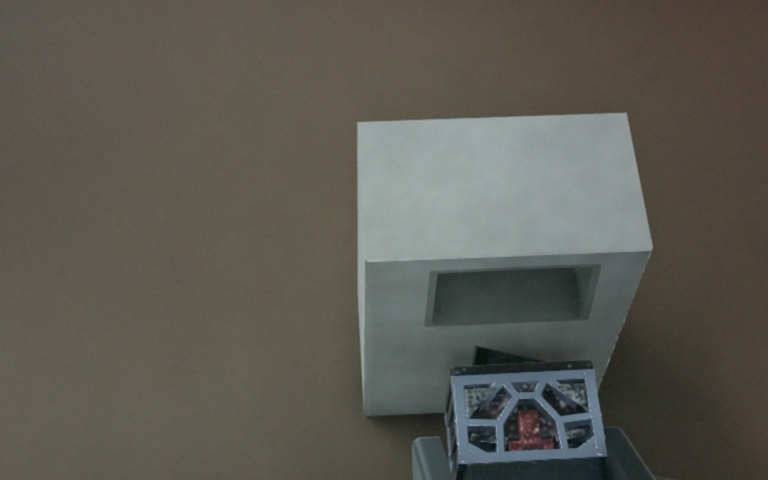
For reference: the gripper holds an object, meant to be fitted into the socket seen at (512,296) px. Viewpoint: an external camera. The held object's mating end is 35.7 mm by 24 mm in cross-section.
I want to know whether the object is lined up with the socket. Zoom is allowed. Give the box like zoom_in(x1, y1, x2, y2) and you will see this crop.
zoom_in(340, 200, 620, 480)
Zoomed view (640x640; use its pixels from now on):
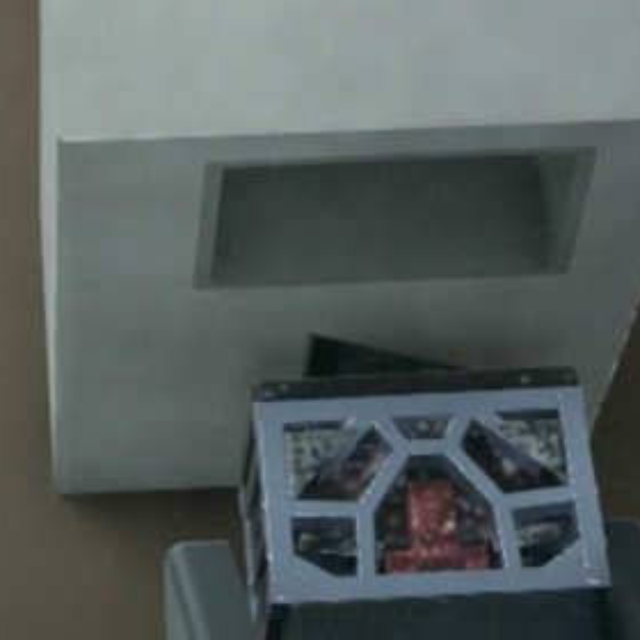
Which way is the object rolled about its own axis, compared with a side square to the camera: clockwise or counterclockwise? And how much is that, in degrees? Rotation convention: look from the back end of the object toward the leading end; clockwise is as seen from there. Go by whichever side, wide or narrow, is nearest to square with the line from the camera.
Clockwise, 9.7°
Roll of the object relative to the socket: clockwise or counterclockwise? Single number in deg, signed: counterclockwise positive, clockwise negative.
-0.4
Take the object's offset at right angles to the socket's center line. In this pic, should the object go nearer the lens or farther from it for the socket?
Nearer
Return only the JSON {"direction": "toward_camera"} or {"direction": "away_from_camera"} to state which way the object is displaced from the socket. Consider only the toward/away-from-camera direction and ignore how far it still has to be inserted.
{"direction": "away_from_camera"}
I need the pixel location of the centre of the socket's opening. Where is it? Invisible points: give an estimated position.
(393, 220)
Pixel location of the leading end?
(405, 415)
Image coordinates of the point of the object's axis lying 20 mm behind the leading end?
(428, 589)
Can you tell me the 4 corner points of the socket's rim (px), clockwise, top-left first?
(222, 166), (589, 151), (551, 269), (209, 283)
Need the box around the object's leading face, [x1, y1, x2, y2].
[236, 360, 583, 466]
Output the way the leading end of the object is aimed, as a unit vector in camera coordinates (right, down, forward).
[-0.06, -0.84, 0.53]
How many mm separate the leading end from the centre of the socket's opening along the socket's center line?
11.4 mm
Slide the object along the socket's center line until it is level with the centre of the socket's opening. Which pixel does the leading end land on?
(394, 320)
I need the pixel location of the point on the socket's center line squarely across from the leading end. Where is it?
(405, 319)
